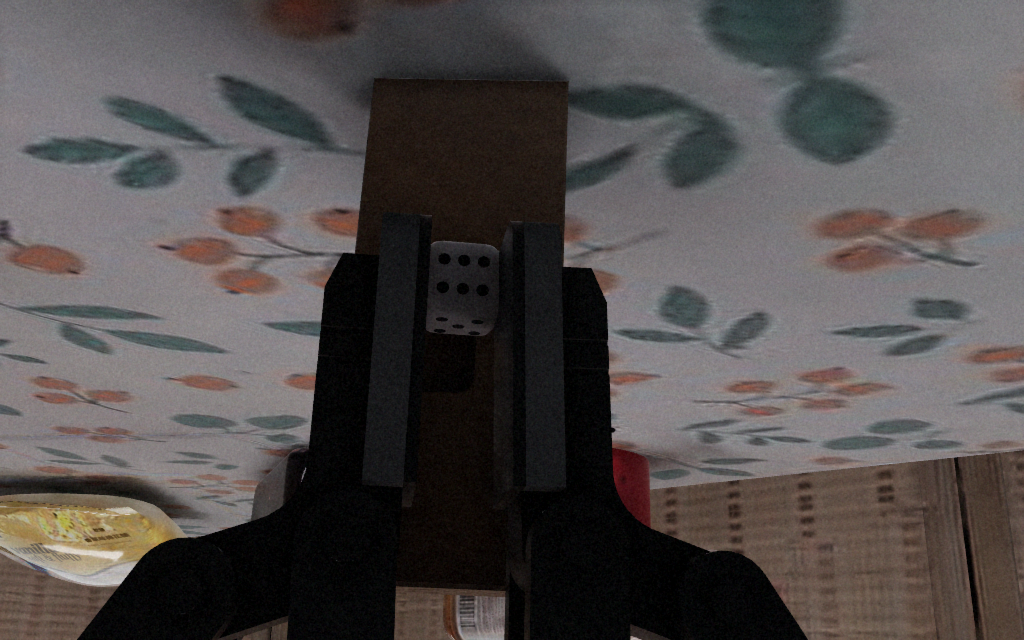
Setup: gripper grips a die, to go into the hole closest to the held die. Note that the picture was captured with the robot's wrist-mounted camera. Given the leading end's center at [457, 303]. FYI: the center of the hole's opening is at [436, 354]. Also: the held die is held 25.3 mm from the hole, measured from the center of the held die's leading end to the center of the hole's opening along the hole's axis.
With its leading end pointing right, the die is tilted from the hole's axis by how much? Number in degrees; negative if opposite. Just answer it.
-9
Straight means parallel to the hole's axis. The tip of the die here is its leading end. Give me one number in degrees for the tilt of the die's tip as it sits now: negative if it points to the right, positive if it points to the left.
+9°
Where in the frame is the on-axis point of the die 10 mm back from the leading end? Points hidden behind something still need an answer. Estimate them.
[462, 279]
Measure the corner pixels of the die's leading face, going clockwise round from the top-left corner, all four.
[423, 266], [494, 272], [491, 339], [419, 334]
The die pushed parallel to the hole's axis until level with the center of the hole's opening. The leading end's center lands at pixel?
[469, 351]
